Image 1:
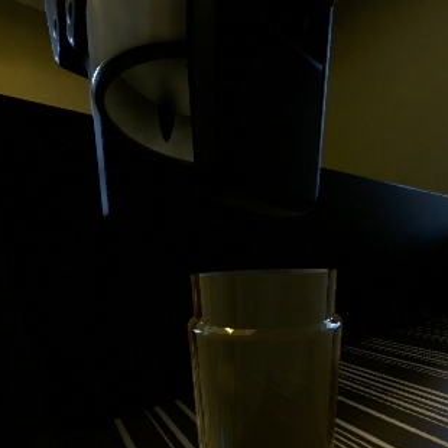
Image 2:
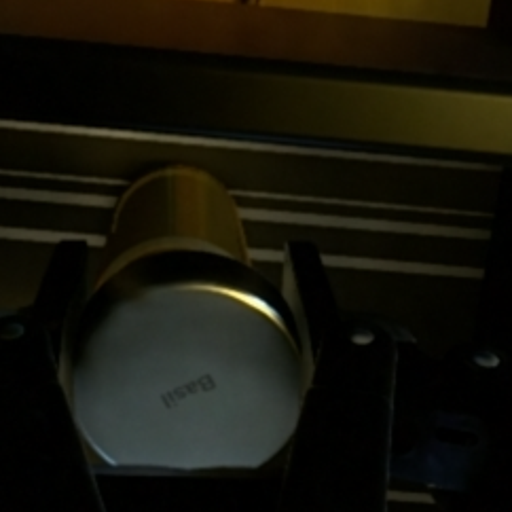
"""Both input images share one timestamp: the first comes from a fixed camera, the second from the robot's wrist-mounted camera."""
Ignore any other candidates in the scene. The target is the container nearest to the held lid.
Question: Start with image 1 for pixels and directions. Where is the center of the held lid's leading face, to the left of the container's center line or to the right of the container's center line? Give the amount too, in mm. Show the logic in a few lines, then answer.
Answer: Leading end at (207, 130), container at (263, 312)
Gap along the axis ≈ 42.0 mm
Pushed straight on, it lands at (219, 319)
Its miss has a component of 43.9 px left
Scale that way ≈ 3.63 px/mm
Offset = 43.9 / 3.63 = 12.1 mm
Answer: 12.1 mm left
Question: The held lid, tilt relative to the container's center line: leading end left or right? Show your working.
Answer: Leading end at (207, 130)
10 mm back along its center line: (208, 75)
If it were straight, that would be at (204, 73)
The difference has a component of 3.5 px right
At about 4.79 px/mm, that's 3.5 / 4.79 = 0.7 mm
Its back end leans asin(0.7 / 10) = 4° that way, so its leading end points left
Answer: left
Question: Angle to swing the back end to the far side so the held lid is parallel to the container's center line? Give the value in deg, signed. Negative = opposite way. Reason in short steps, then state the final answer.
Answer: Leading end at (207, 130)
10 mm back along its center line: (208, 75)
If it were straight, that would be at (204, 73)
The difference has a component of 2.1 px to the far side
At about 3.1 px/mm, that's 2.1 / 3.1 = 0.7 mm
Its back end leans asin(0.7 / 10) = 4° that way, so its leading end points to the near side
Answer: -4
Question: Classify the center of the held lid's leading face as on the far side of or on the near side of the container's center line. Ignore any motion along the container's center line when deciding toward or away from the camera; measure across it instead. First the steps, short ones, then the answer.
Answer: Image 1: leading end at (207, 130), container at (263, 312)
Image 2: leading end at (186, 350), container at (174, 321)
Let g be the gap along the axis, d the offset away from image 1's camera, and s the offset to the right in image 1
s ≈ -12.1 mm
In image 1 it looks 39.9 mm out along the axis: 0.98 g + 0.18 d + 0.01 s = 39.9
In image 2 it looks 2.4 mm across the axis (right is positive): 0.77 d - 0.64 s = 2.4
Solving: g = 42.1 mm, d = -6.9 mm
Answer: near side
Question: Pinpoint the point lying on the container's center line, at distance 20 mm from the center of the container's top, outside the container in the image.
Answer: (262, 238)
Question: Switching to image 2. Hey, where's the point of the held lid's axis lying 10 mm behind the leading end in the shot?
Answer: (187, 380)
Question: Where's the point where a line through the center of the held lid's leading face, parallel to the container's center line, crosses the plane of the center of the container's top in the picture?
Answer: (184, 269)
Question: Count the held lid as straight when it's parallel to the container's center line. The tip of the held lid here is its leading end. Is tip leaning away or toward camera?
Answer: toward
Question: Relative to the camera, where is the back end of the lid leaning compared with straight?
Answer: Away from the camera
